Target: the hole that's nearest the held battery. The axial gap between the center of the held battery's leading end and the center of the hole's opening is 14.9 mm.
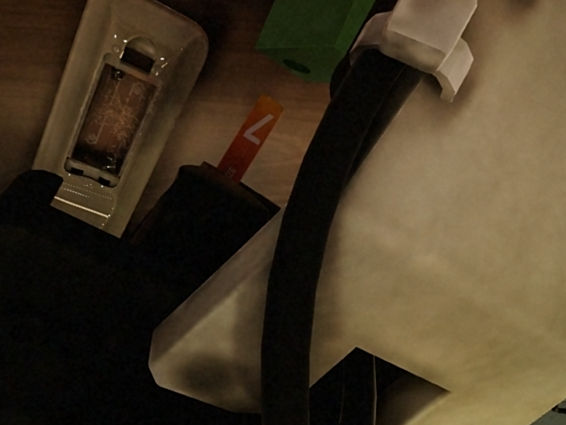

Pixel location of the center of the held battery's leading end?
(273,101)

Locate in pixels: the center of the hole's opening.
(296,66)

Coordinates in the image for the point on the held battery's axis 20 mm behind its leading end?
(244,148)

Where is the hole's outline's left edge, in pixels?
(282,60)

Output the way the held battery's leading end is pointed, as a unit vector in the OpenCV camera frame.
[0.53, -0.84, -0.12]

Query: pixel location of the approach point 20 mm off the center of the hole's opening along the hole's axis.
(274,117)

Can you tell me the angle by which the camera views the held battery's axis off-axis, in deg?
84 degrees

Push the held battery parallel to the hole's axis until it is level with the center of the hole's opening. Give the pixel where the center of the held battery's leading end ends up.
(290,62)

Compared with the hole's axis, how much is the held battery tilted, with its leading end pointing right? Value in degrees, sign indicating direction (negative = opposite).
9

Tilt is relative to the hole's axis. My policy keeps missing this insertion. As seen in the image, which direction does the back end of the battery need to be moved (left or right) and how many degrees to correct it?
Right, 9 degrees

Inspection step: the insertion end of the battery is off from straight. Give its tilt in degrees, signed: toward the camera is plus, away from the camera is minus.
3°

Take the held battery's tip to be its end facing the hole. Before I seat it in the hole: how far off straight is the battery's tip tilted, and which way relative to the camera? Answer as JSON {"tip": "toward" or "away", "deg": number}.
{"tip": "toward", "deg": 3}

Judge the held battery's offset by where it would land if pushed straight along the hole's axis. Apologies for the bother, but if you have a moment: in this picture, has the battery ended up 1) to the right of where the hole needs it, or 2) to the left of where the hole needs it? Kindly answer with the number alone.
2

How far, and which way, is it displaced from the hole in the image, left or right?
3 mm left

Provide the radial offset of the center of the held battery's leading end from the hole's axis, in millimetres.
3 mm
